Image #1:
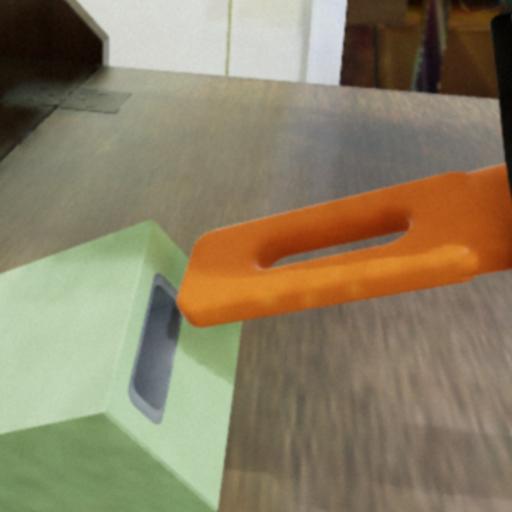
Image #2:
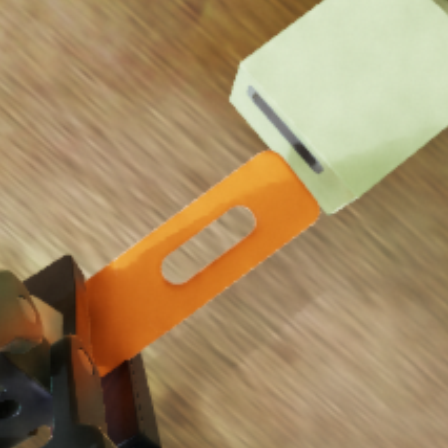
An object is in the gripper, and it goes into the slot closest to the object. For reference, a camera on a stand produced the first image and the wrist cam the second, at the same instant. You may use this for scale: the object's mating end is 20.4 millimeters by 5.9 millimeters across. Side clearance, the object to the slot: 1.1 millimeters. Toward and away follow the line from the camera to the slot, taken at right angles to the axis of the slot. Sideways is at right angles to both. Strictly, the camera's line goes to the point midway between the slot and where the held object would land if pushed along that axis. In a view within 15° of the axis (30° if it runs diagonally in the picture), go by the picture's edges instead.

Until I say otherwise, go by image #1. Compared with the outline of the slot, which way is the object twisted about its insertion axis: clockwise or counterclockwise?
It's twisted clockwise.
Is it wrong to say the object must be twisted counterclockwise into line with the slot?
No
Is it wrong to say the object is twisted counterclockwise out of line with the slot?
Yes
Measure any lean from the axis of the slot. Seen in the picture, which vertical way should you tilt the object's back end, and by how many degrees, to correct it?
Up, 4°
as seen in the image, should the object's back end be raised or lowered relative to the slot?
it should be raised.
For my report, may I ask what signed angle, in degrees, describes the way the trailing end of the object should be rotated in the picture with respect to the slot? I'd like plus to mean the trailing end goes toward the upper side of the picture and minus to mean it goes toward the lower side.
+4°
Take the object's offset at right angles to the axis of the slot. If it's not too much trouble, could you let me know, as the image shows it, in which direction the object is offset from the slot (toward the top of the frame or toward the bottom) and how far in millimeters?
Toward the top of the frame, 9.1 mm
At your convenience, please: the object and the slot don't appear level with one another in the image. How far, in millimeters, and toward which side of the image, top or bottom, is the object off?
Toward the top, 9.1 mm
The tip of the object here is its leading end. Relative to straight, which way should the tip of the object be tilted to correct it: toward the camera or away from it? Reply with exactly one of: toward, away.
away
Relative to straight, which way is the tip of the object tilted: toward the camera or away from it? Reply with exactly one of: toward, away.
toward
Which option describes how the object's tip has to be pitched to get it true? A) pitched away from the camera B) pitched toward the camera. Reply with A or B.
A
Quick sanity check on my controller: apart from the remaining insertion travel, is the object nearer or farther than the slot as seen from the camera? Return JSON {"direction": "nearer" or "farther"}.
{"direction": "farther"}
